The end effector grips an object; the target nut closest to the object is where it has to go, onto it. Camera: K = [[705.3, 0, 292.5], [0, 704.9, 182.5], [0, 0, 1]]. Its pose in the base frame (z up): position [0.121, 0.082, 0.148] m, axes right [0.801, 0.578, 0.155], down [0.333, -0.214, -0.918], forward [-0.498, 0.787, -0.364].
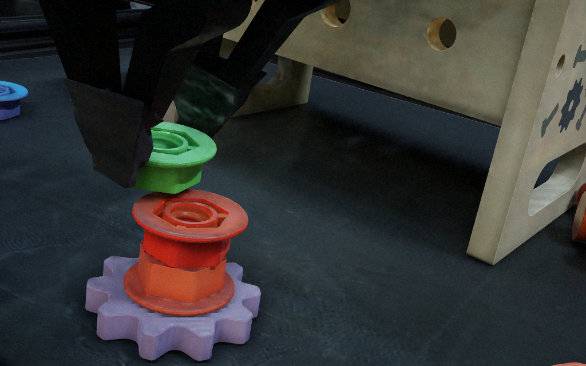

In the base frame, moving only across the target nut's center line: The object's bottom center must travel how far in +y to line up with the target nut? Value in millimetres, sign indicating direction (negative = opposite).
-6.4

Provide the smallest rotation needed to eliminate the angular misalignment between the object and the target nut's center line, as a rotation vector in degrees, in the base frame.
[-1, -2, 0]

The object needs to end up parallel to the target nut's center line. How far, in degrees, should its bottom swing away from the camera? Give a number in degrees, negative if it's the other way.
-2

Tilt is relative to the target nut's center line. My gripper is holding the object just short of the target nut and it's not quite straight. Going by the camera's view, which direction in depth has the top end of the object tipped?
Toward the camera

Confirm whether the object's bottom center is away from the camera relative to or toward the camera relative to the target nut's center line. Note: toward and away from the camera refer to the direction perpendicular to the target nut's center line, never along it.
away

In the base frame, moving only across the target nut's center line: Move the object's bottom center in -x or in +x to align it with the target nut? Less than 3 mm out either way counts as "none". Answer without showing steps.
+x

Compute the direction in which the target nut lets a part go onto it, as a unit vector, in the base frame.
[0.00, 0.00, -1.00]
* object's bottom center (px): (158, 175)
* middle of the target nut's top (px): (191, 210)
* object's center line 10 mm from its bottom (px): (161, 147)
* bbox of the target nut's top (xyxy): [132, 187, 248, 237]
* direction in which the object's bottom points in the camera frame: [-0.17, 0.90, 0.40]
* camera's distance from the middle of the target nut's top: 21.5 cm
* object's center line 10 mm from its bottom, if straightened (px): (161, 146)
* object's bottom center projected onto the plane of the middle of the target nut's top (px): (158, 183)
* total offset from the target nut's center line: 21.8 mm
